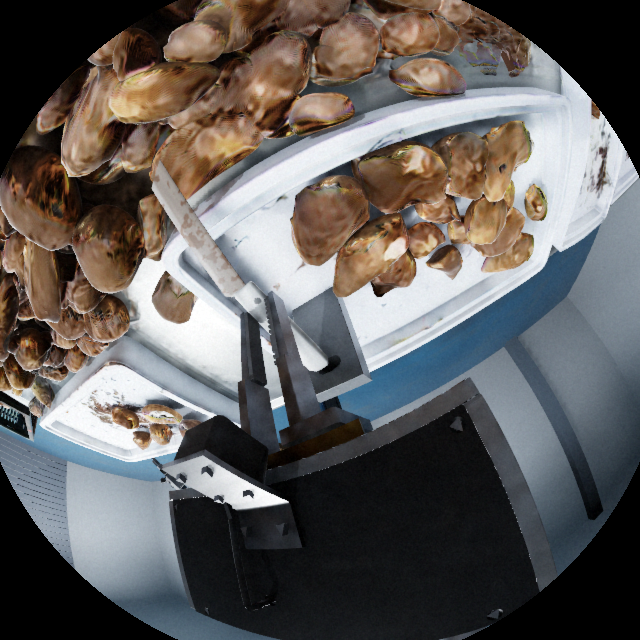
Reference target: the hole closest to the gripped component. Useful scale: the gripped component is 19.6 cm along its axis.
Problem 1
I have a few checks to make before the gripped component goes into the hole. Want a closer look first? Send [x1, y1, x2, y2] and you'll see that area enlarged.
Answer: [280, 310, 380, 410]
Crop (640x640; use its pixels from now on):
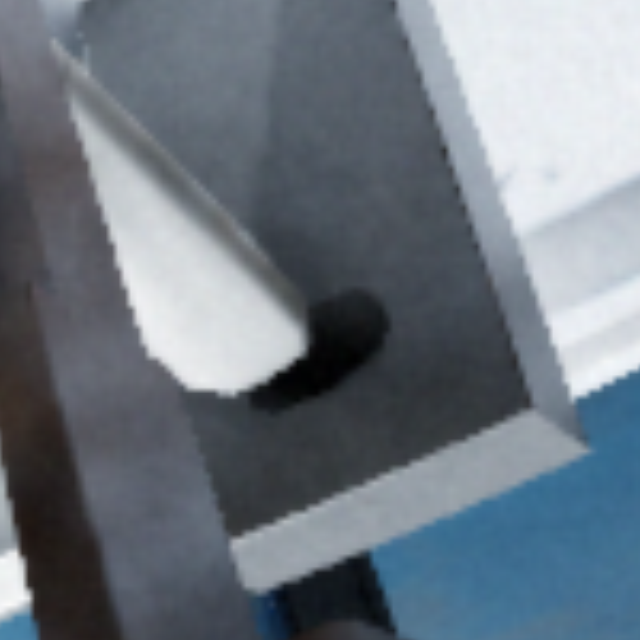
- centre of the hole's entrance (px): [314, 350]
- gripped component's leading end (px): [269, 365]
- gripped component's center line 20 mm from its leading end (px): [185, 283]
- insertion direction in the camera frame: [0.52, 0.45, 0.73]
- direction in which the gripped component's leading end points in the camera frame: [0.54, 0.64, 0.55]
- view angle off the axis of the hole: 35°
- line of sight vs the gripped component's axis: 48°
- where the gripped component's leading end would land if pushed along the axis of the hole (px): [288, 376]
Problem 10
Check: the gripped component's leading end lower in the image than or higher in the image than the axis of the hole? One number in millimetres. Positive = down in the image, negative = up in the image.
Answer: 4.8
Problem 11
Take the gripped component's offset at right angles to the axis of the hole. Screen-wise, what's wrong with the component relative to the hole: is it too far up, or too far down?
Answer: It's too far down on the screen.
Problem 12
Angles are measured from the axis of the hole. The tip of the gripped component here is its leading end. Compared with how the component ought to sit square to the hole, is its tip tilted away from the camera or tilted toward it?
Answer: Toward it
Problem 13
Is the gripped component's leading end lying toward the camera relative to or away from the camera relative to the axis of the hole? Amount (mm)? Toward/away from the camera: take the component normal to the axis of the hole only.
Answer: away, 1.6 mm
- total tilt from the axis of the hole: 15°
